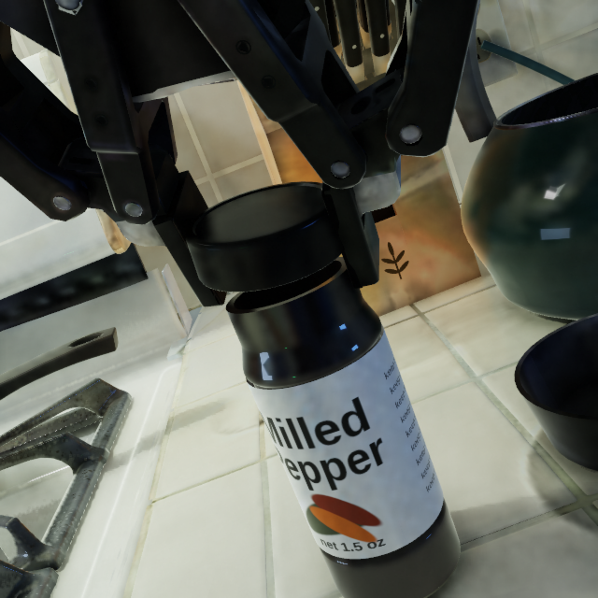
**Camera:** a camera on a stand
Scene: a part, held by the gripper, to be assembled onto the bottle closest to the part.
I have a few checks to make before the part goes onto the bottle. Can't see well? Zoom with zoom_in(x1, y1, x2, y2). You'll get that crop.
zoom_in(150, 140, 410, 400)
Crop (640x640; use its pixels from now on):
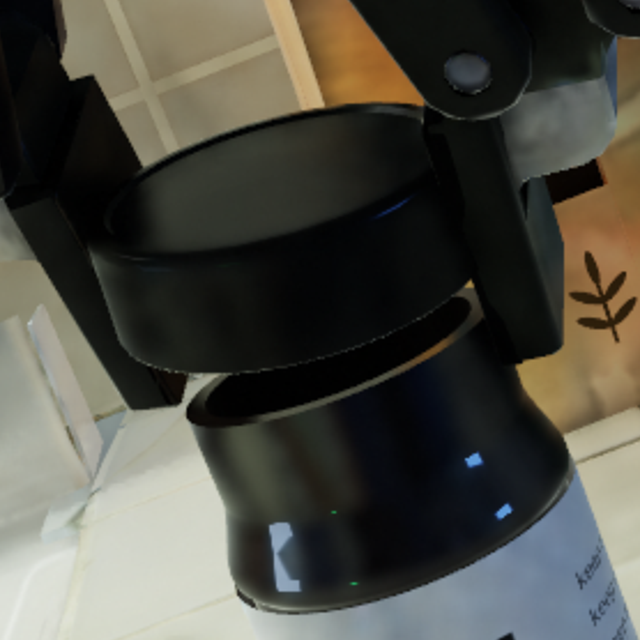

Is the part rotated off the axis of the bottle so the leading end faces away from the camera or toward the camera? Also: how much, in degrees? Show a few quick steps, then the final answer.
If it were straight, the part would be seen about 79° from end-on
It's seen about 68° from end-on
Its top leans 79 - 68 = 11° toward the camera, so its leading end points away from the camera
Answer: 11 deg away

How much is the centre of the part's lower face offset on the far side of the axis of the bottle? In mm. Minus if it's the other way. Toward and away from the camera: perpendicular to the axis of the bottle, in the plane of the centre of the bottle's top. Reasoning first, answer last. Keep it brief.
Leading end at [303, 282], bottle at [337, 353]
Gap along the axis ≈ 10.7 mm
Pushed straight on, it lands at [335, 365]
Its miss has a component of 10.4 px toward the camera
Scale that way ≈ 2.04 px/mm
Offset = 10.4 / 2.04 = 5.1 mm
Answer: -5.1

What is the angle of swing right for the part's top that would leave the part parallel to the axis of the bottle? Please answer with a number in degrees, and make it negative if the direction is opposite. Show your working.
Leading end at [303, 282]
10 mm back along its center line: [280, 204]
If it were straight, that would be at [271, 203]
The difference has a component of 8.3 px right
At about 8.75 px/mm, that's 8.3 / 8.75 = 0.9 mm
Its top leans asin(0.9 / 10) = 5° that way, so its leading end points left
Answer: -5
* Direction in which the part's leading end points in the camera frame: [0.24, 0.87, 0.44]
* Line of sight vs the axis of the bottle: 76 deg
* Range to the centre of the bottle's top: 20.5 cm
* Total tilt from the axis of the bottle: 12 deg
